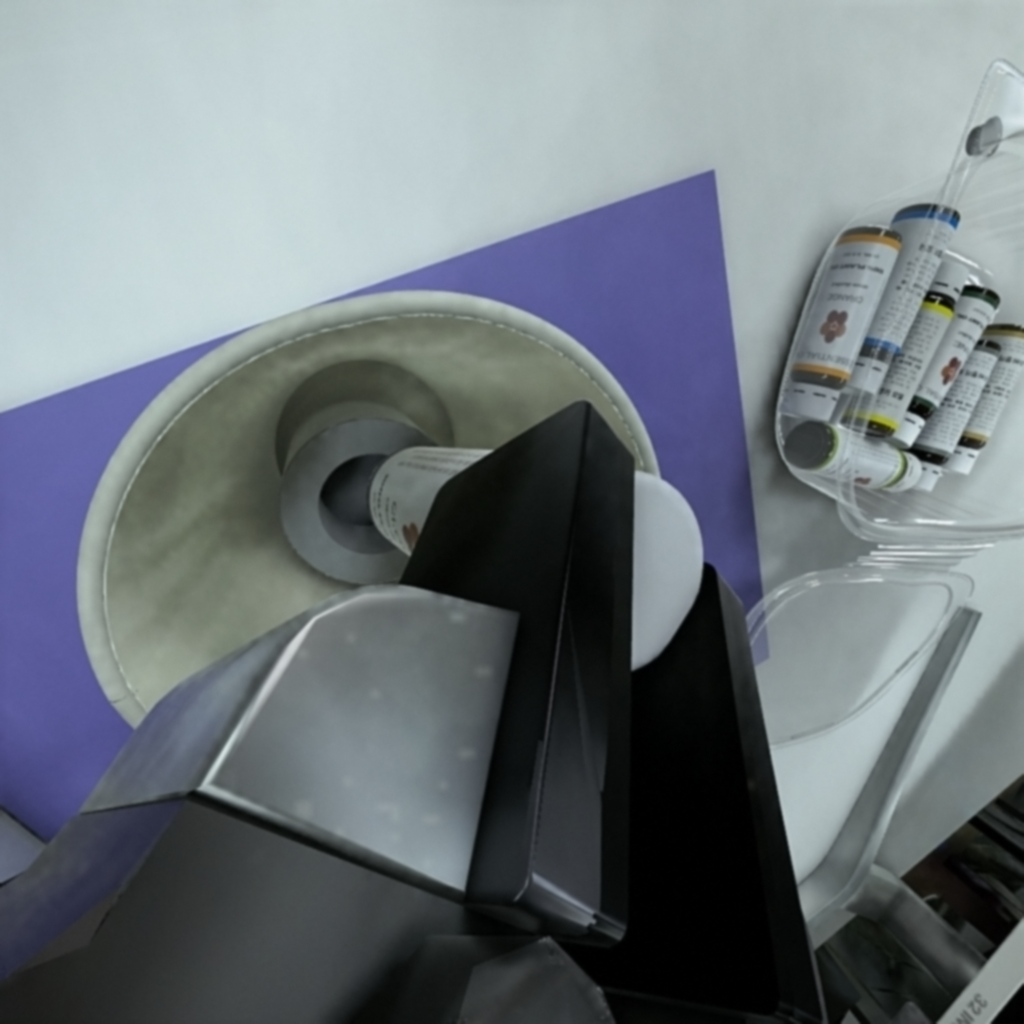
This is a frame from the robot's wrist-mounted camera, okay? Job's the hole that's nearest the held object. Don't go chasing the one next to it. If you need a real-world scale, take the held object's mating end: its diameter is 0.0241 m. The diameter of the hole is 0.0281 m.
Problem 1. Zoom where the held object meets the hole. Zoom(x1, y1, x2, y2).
zoom(250, 350, 500, 600)
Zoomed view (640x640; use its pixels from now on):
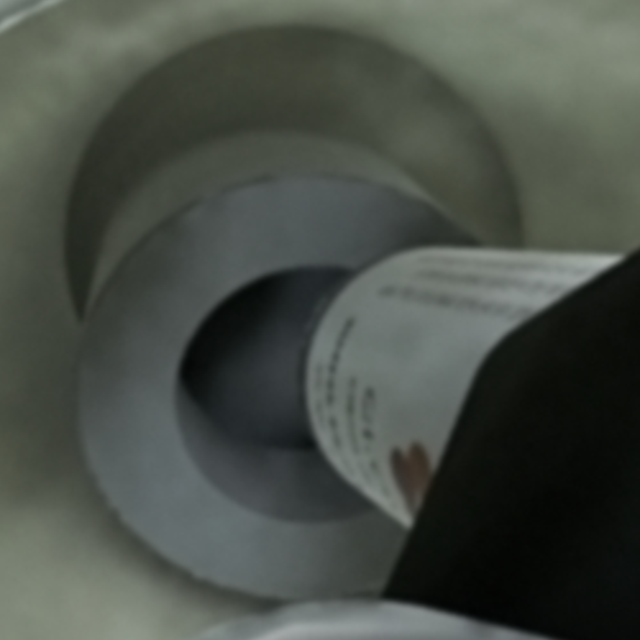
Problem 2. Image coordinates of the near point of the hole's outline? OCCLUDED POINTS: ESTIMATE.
[260, 276]
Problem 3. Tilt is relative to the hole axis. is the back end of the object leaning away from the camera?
no
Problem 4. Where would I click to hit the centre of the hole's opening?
[319, 398]
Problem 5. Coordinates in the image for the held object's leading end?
[422, 374]
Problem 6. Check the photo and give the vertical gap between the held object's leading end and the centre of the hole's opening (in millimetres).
14.6
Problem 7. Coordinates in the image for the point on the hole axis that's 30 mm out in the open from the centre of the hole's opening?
[358, 509]
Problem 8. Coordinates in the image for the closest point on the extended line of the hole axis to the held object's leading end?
[336, 446]
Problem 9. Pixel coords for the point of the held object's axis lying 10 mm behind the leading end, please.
[455, 385]
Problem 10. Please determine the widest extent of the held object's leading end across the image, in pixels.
251
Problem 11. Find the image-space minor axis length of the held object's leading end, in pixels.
243
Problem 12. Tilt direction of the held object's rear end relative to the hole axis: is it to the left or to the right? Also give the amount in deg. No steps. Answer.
10° right
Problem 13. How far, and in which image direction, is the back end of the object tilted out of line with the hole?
10° to the right
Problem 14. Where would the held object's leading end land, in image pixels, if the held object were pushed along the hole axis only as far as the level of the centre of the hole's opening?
[397, 334]
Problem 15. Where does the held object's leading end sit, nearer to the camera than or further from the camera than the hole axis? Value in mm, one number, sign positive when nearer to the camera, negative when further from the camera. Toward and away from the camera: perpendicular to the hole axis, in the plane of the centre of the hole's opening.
3.0
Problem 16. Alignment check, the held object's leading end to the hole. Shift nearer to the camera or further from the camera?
further
